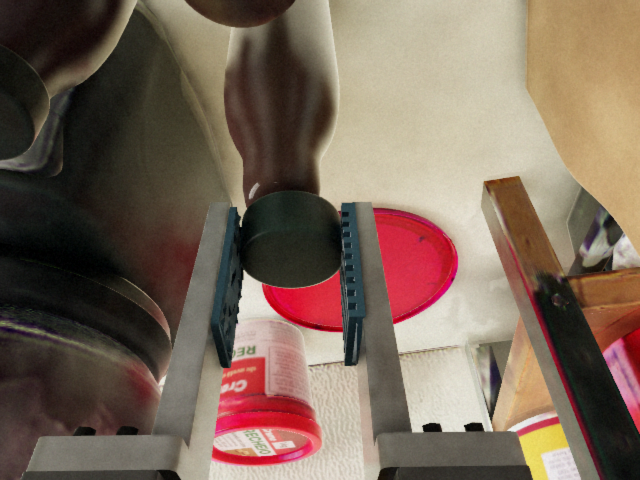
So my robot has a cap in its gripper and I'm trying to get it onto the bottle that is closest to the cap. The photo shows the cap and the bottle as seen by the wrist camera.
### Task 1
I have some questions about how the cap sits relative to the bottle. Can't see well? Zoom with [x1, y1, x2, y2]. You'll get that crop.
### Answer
[210, 120, 370, 280]
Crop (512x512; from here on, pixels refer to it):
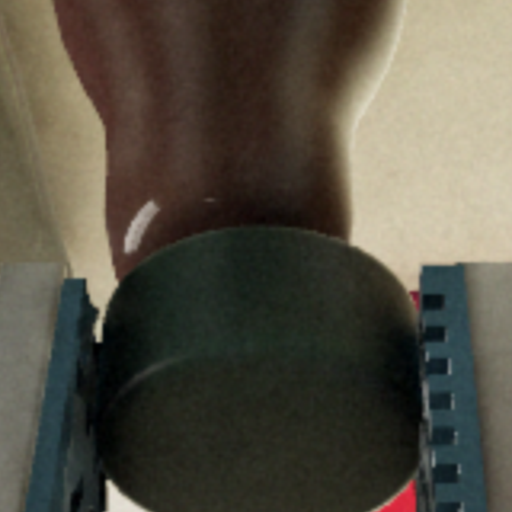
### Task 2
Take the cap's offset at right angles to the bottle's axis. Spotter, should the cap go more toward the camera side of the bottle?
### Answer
No
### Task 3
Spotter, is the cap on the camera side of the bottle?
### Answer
Yes
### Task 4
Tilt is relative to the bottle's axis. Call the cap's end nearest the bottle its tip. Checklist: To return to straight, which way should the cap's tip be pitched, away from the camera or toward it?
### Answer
The tip should be pitched 1.9° away from the camera.
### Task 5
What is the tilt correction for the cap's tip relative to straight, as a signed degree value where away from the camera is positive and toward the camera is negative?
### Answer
+1.9°
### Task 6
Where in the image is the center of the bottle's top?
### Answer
(230, 279)
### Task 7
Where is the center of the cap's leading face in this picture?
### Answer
(262, 332)
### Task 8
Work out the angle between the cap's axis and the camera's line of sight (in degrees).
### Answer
50.1°
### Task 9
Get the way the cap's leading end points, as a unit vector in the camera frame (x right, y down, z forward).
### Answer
[-0.04, -0.79, 0.61]
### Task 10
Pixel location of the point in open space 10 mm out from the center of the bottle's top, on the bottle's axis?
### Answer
(230, 350)
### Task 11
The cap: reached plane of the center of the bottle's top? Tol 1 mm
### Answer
no
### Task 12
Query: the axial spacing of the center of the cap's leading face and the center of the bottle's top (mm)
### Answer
10.6 mm
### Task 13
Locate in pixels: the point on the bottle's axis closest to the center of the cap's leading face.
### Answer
(230, 355)
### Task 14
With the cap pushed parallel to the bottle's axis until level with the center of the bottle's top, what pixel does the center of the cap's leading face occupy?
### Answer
(260, 256)
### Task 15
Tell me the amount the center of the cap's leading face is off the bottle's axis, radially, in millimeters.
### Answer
4.7 mm
